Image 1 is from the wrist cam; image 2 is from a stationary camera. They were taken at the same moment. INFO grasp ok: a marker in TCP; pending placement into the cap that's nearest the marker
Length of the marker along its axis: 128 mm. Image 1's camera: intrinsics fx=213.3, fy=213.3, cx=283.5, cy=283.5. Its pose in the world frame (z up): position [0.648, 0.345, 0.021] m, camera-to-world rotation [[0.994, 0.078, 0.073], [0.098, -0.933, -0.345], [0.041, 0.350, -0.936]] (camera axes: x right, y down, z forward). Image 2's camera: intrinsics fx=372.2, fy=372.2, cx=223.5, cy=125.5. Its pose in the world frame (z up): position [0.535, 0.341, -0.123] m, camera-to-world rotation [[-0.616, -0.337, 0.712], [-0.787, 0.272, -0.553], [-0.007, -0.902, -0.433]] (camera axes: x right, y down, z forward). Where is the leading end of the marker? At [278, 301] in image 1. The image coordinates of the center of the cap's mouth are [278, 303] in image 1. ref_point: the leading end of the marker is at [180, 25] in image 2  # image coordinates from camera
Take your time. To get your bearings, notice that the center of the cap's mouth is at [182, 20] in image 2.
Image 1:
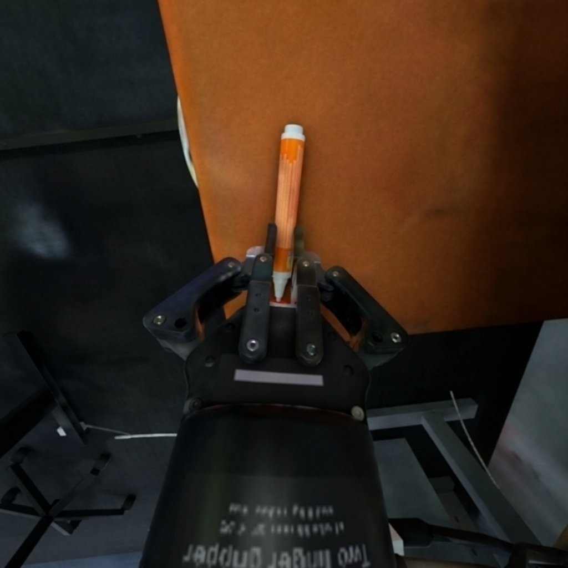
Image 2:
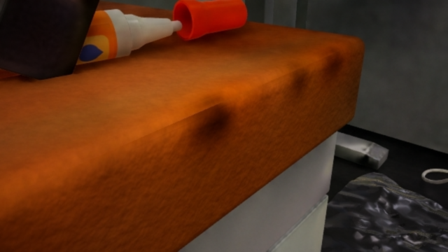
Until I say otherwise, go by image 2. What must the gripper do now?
It's lined up and straight, so push it straight in.
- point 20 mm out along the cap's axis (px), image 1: [280, 281]
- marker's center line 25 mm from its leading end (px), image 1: [280, 274]
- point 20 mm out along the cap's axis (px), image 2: [134, 27]
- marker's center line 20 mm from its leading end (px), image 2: [131, 32]
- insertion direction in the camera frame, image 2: [0.79, -0.27, 0.55]
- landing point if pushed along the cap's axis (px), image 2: [183, 25]
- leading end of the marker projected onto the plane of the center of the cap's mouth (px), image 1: [278, 302]
